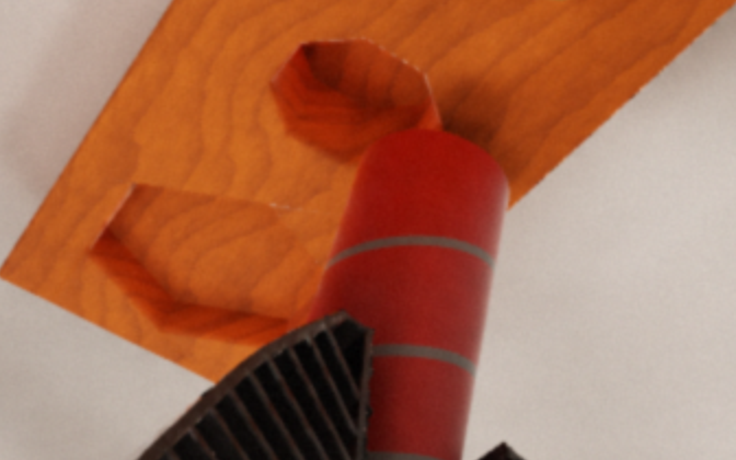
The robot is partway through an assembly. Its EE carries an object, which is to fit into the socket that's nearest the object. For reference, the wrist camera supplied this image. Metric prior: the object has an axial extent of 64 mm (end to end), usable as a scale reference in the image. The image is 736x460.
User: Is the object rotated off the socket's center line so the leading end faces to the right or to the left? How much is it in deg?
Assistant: 0 degrees

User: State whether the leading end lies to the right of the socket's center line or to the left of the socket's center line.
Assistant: right

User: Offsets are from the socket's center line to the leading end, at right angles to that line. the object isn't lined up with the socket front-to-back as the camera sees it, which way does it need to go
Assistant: forward, toward the camera
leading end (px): (434,179)
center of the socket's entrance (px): (353,106)
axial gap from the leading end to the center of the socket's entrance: 8 mm
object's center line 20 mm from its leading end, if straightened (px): (407,283)
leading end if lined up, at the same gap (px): (340,142)
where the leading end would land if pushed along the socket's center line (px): (444,142)
